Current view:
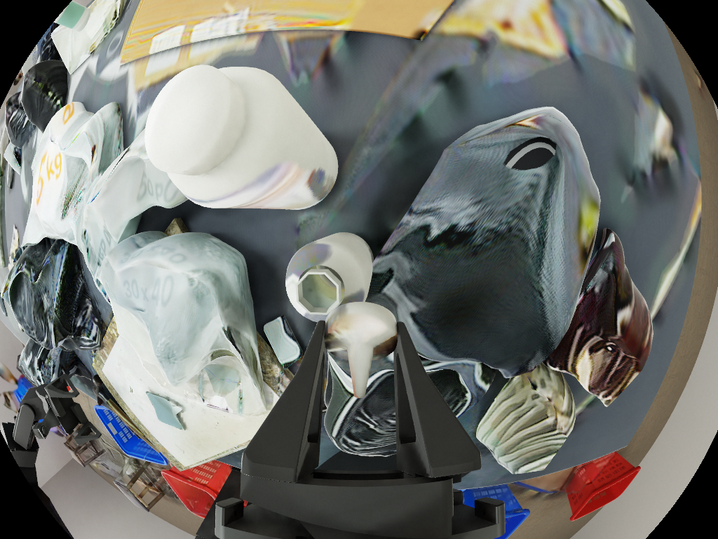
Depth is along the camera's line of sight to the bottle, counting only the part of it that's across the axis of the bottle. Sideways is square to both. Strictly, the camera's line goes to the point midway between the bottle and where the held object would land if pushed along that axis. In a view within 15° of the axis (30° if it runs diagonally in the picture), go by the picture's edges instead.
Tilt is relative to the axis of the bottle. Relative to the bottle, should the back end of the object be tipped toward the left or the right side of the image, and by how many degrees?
Toward the left side, 16 degrees

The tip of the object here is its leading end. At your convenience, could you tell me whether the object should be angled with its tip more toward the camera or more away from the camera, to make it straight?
Away

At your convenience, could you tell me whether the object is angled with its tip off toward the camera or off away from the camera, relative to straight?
Toward

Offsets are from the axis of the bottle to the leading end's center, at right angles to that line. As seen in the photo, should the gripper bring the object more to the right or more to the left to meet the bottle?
It should bring it more to the left.

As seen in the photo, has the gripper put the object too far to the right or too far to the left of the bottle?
It has put it too far to the right.

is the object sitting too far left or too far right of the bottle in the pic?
too far right
